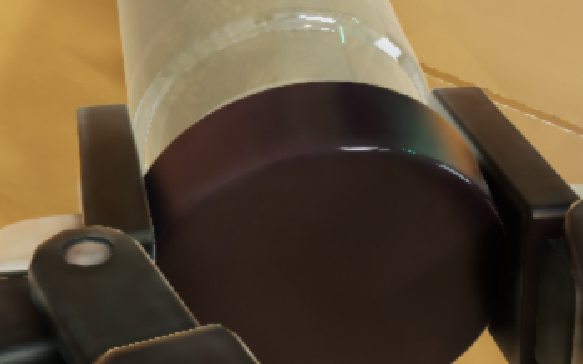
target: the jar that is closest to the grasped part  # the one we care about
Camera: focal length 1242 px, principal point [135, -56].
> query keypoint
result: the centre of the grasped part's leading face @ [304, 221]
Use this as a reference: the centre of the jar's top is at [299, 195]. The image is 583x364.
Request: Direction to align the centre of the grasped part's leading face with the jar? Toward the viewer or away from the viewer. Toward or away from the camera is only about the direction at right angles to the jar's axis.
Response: Away
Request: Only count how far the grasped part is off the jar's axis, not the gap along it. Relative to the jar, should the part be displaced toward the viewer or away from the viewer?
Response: Away from the viewer
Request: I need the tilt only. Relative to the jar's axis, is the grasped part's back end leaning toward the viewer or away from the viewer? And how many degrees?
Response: 0°
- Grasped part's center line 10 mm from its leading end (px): [321, 281]
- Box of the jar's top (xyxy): [154, 79, 445, 298]
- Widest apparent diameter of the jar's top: 299 px
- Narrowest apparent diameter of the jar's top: 216 px
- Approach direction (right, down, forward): [-0.08, -0.52, 0.85]
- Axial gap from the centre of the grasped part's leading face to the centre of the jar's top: 7 mm
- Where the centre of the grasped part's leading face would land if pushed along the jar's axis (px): [293, 181]
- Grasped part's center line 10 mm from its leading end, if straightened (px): [321, 282]
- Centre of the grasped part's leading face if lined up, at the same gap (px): [310, 236]
